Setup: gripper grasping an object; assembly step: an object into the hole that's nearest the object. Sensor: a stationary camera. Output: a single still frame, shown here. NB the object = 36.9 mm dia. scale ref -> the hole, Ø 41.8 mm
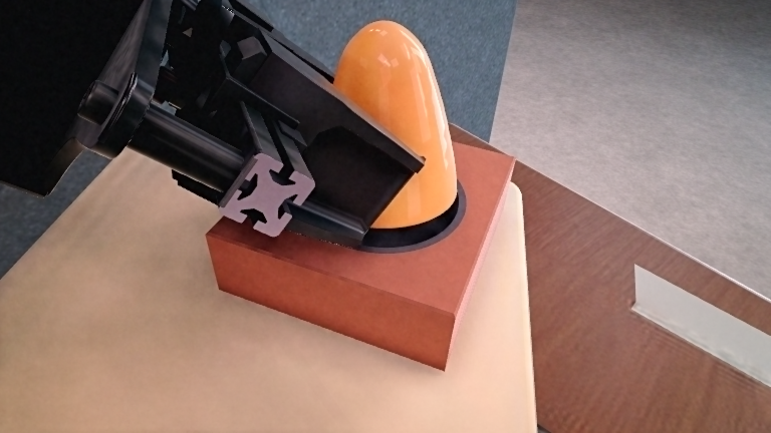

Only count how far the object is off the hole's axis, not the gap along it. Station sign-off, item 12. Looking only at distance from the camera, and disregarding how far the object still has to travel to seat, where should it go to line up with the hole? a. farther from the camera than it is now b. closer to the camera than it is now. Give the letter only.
a
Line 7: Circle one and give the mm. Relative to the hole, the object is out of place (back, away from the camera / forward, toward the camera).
Forward, toward the camera, 3 mm
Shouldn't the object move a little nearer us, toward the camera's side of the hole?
No
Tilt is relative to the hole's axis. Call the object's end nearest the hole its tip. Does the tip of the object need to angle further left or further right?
Further left
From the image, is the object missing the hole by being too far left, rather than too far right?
No
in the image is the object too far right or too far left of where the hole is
too far right
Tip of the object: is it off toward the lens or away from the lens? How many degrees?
Toward the lens, 8°
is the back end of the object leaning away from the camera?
yes
